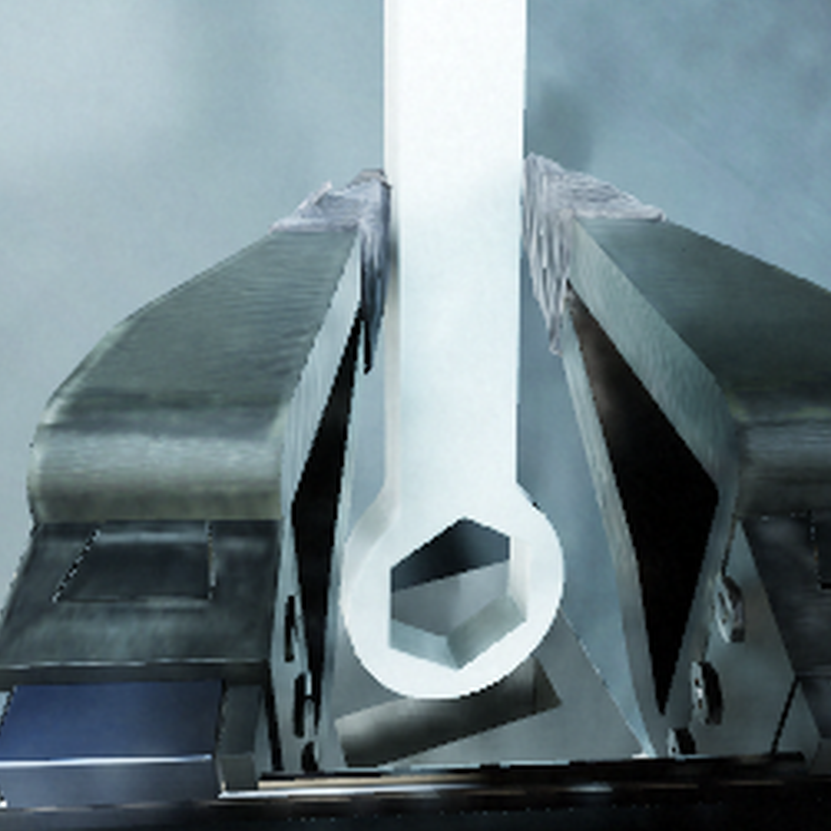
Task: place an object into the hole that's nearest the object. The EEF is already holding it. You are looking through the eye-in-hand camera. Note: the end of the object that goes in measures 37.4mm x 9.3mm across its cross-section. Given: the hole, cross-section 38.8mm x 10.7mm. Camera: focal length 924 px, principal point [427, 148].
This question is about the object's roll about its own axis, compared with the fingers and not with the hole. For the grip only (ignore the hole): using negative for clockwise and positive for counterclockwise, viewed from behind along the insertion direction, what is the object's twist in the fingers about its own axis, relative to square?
16°
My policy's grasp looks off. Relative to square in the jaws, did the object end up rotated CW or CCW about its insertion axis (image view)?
CCW
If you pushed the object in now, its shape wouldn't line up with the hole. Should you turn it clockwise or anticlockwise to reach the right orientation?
Turn it anticlockwise.
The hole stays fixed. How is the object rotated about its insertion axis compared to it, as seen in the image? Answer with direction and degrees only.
clockwise 2 degrees
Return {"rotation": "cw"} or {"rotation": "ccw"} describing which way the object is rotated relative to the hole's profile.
{"rotation": "cw"}
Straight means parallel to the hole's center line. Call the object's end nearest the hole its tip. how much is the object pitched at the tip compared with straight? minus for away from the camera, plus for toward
+11°
